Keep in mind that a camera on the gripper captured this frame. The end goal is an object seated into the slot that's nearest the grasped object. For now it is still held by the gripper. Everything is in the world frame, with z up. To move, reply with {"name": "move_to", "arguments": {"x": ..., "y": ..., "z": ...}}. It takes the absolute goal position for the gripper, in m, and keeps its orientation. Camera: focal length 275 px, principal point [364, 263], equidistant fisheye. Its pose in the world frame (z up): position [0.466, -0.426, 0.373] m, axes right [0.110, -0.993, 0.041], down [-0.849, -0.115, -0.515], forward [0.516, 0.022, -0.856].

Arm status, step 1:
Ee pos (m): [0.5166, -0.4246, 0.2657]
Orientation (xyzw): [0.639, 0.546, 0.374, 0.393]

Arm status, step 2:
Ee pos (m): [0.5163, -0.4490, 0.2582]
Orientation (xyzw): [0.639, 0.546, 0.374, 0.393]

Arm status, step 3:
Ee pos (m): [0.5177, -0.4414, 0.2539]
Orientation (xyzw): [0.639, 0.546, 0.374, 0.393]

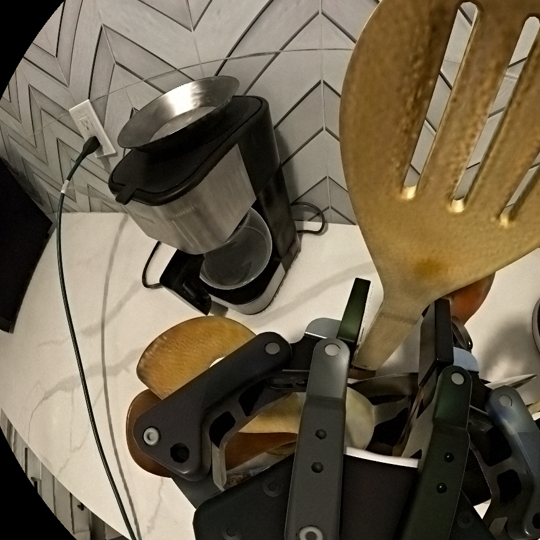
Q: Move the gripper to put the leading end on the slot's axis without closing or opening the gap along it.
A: {"name": "move_to", "arguments": {"x": 0.5231, "y": -0.4301, "z": 0.2539}}
